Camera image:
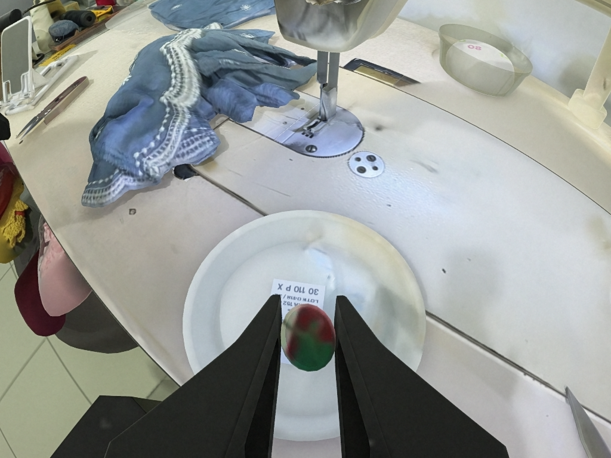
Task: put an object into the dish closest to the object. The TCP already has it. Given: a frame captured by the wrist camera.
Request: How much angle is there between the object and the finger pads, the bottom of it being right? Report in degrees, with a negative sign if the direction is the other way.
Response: 0
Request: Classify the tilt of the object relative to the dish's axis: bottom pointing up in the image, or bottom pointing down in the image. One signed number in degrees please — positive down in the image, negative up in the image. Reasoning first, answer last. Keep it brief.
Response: Bottom at (307, 338)
10 mm back along its center line: (307, 335)
If it were straight, that would be at (307, 332)
The difference has a component of 3.5 px down in the image
At about 2.92 px/mm, that's 3.5 / 2.92 = 1.2 mm
Its top leans asin(1.2 / 10) = 7° that way, so its bottom points up in the image
So: -7
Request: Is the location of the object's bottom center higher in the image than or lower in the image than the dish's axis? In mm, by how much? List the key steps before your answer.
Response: Bottom at (307, 338), dish at (304, 312)
Gap along the axis ≈ 19.9 mm
Pushed straight in, it lands at (307, 349)
Its miss has a component of 36.6 px down in the image
Scale that way ≈ 2.25 px/mm
Offset = 36.6 / 2.25 = 16.3 mm
So: lower, 16.3 mm
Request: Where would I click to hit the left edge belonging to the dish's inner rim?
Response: (190, 308)
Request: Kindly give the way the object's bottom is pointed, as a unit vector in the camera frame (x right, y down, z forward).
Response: [0.01, 0.43, 0.90]
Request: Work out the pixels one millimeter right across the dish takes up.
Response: 2.3
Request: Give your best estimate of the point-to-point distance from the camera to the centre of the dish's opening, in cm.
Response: 13.9 cm
